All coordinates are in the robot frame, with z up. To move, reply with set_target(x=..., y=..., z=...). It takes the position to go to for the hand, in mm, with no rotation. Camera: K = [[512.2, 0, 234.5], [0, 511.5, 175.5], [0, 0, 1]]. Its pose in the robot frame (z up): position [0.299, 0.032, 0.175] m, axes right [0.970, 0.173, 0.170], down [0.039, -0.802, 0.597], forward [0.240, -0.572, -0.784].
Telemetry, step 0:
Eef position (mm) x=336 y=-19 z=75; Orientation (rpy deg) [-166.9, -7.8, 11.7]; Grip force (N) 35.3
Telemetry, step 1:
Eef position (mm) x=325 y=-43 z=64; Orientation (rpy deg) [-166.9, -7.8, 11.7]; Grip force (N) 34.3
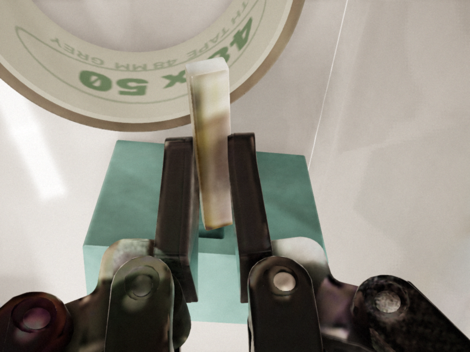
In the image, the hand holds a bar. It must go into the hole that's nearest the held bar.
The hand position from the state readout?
x=325 y=-43 z=64

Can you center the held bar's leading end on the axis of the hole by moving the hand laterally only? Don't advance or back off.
set_target(x=323, y=-43, z=61)

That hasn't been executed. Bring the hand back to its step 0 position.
set_target(x=336, y=-19, z=75)
